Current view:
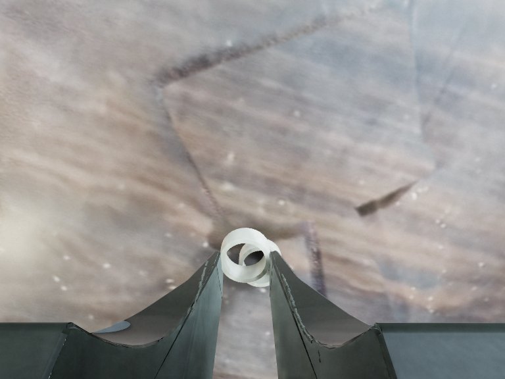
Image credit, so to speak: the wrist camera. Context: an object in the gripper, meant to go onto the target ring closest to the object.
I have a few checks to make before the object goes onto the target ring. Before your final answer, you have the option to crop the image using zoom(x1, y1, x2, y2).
zoom(200, 120, 380, 300)
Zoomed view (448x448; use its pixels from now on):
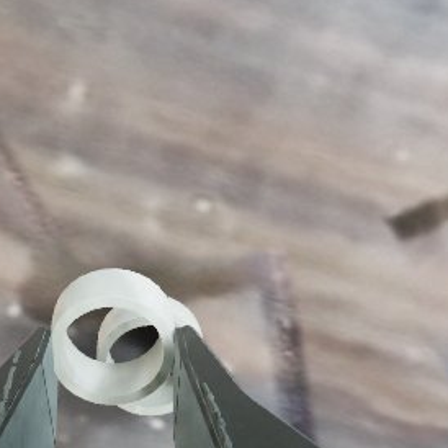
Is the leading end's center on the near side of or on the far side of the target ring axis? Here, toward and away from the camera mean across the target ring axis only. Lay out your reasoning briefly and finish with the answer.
Leading end at (113, 321), target ring at (150, 366)
Gap along the axis ≈ 9.6 mm
Pushed straight on, it lands at (114, 299)
Its miss has a component of 66.4 px to the near side
Scale that way ≈ 4.88 px/mm
Offset = 66.4 / 4.88 = 13.6 mm
So: near side
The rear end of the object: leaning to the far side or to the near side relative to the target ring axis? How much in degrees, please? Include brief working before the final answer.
If it were straight, the object would be seen about 25° from end-on
It's seen about 31° from end-on
Its rear end leans 31 - 25 = 6° to the far side, so its leading end points to the near side
So: 6 degrees to the far side
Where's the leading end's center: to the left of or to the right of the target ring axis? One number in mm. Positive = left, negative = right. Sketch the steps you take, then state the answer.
Leading end at (113, 321), target ring at (150, 366)
Gap along the axis ≈ 9.6 mm
Pushed straight on, it lands at (114, 299)
Its miss has a component of 36.8 px left
Scale that way ≈ 5.3 px/mm
Offset = 36.8 / 5.3 = 6.9 mm
So: 6.9
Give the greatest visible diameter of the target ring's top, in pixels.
111
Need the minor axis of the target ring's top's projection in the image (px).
101
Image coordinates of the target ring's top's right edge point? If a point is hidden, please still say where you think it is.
(206, 367)
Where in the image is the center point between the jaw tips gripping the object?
(111, 319)
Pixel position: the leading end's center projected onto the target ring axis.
(151, 392)
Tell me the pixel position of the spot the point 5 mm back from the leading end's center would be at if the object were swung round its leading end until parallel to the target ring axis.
(112, 334)
